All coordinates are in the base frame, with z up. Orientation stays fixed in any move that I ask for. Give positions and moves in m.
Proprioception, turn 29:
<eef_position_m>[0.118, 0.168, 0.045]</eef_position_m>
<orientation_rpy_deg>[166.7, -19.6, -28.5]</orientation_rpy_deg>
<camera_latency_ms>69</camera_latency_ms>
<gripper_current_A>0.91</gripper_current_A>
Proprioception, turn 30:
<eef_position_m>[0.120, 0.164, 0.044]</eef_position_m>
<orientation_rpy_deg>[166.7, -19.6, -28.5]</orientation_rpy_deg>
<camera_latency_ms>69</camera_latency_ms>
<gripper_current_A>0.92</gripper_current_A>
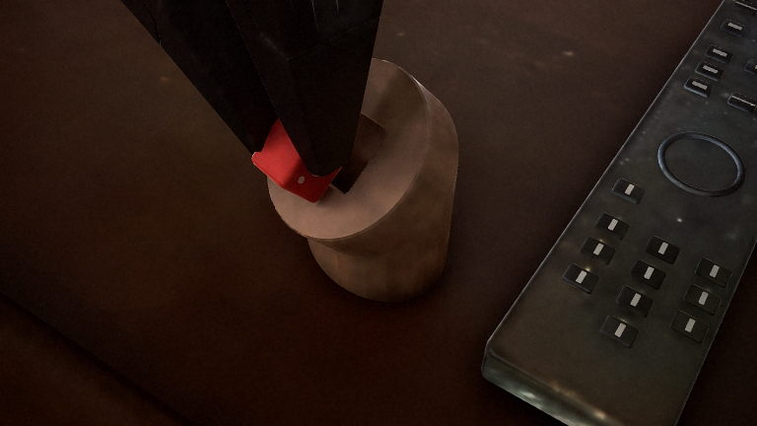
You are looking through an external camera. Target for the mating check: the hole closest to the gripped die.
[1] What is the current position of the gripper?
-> [0.120, 0.164, 0.044]

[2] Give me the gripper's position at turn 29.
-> [0.118, 0.168, 0.045]
